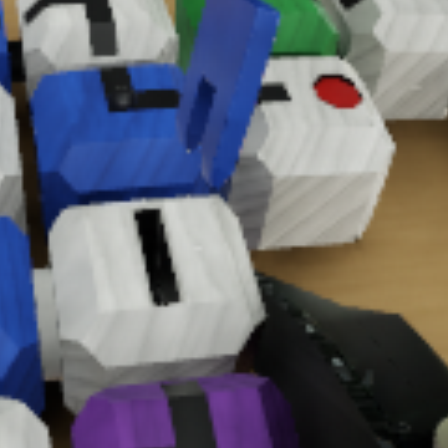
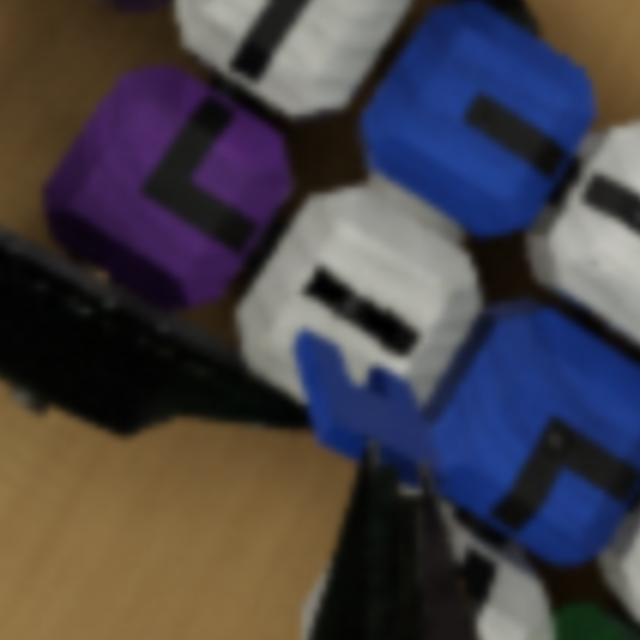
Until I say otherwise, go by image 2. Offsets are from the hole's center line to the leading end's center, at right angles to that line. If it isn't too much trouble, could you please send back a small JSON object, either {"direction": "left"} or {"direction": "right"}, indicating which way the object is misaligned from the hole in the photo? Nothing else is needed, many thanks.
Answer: {"direction": "left"}
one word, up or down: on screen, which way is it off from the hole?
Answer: down
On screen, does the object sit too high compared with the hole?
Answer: No
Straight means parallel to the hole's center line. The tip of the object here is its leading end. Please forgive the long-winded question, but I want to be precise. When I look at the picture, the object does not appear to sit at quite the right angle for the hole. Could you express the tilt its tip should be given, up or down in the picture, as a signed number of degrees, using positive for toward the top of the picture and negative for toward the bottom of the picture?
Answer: -23°
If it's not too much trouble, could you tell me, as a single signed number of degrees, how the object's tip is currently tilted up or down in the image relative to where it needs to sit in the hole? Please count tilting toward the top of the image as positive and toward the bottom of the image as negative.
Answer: +23°
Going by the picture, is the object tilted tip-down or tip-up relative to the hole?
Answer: tip-up
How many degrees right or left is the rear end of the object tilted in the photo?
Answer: 8° right.
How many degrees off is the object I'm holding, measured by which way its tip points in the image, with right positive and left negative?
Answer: -8°
